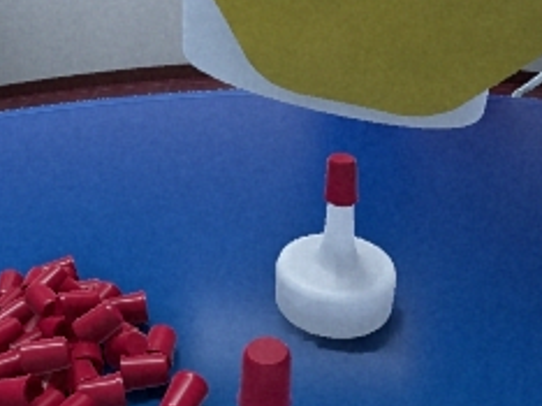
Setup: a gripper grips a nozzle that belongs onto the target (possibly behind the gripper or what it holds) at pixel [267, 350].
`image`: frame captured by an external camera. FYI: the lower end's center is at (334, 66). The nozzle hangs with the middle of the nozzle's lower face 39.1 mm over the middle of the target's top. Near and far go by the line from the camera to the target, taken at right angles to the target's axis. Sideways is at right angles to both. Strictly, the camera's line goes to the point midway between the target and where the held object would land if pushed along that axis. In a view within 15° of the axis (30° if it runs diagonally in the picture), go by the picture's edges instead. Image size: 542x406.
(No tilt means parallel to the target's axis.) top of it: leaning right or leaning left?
right
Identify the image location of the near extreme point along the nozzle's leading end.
(348, 118)
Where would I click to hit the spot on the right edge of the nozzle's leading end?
(476, 99)
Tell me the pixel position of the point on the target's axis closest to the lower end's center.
(260, 66)
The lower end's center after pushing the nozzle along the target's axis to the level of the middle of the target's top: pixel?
(322, 353)
